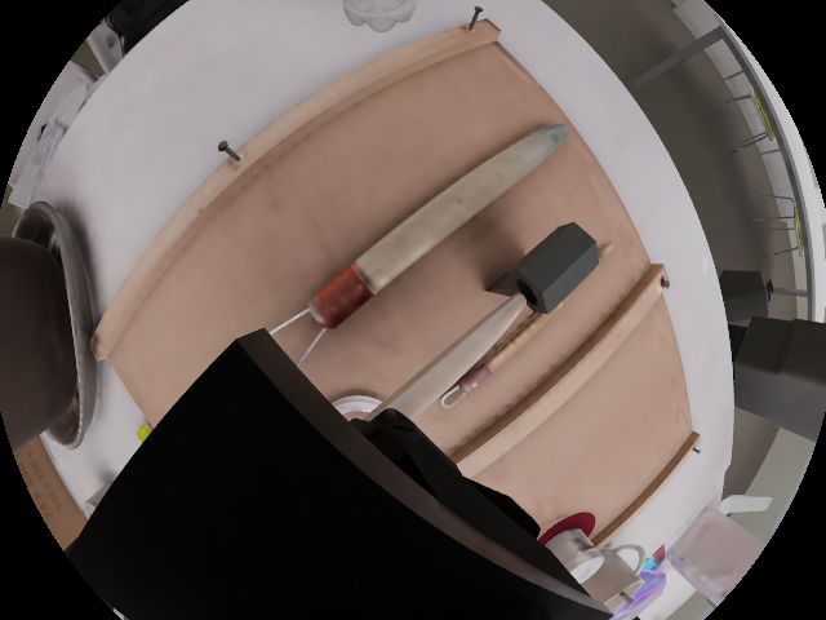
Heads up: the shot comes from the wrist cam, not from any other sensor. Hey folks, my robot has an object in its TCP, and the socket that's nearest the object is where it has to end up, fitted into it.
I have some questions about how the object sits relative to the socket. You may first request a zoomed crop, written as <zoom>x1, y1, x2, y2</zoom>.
<zoom>440, 270, 570, 400</zoom>
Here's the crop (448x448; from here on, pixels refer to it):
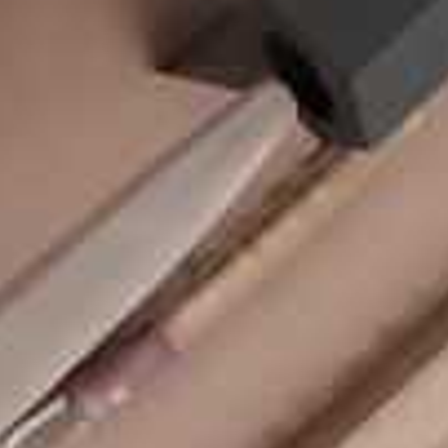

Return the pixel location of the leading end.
[284, 94]

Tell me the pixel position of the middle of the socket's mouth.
[298, 77]

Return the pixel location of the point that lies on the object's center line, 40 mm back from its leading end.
[78, 291]

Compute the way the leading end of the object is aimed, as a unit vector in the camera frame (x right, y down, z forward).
[0.75, -0.64, 0.16]

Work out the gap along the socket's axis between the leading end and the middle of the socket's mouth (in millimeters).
3.0 mm

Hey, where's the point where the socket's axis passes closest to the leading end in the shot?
[283, 91]

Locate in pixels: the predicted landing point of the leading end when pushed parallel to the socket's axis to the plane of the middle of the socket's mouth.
[299, 80]

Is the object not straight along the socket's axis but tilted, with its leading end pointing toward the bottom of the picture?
No

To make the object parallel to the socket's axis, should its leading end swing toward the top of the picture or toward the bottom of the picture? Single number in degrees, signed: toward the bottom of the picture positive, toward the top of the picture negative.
3

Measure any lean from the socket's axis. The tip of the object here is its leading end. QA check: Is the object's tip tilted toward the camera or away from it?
The tip is tilted 8° away from the camera.

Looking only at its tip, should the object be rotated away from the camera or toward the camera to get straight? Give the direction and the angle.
Toward the camera, 8°
